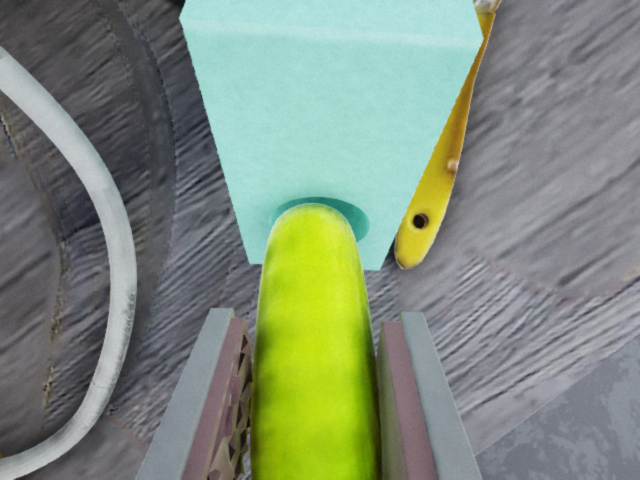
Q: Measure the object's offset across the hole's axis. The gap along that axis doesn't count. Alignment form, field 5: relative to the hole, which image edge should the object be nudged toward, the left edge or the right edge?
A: Right edge
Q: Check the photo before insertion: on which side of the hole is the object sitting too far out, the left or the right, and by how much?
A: The left, 2 mm
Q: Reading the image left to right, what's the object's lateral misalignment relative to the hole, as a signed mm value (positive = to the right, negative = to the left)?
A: -2 mm
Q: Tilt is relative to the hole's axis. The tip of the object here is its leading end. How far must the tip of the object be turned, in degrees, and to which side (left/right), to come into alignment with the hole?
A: 4.1 degrees, right
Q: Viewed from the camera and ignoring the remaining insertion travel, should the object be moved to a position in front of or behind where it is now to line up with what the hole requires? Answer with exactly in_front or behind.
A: behind
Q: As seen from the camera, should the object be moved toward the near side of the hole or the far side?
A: far
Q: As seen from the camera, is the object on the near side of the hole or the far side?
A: near
